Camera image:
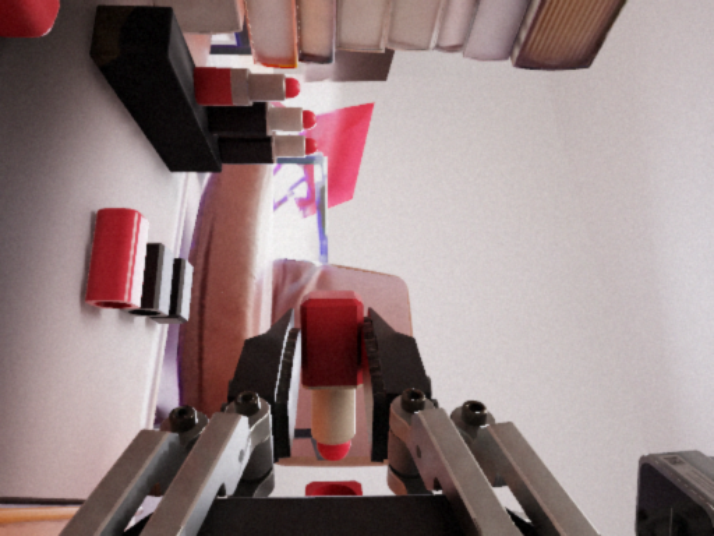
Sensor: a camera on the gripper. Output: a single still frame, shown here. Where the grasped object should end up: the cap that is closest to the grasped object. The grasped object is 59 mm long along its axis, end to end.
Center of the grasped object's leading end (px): (333, 458)
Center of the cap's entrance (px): (333, 498)
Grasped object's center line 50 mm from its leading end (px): (332, 321)
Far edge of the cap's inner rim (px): (333, 484)
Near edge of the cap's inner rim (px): (333, 514)
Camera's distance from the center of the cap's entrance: 18.9 cm
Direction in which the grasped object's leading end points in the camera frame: [0.00, 0.99, 0.13]
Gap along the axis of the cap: 12.7 mm
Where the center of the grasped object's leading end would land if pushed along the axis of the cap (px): (333, 490)
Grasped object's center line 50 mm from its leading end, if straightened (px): (333, 322)
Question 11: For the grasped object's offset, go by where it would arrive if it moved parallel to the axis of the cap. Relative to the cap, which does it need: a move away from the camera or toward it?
toward
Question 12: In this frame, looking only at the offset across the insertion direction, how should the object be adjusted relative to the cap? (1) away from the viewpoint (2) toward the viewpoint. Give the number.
2
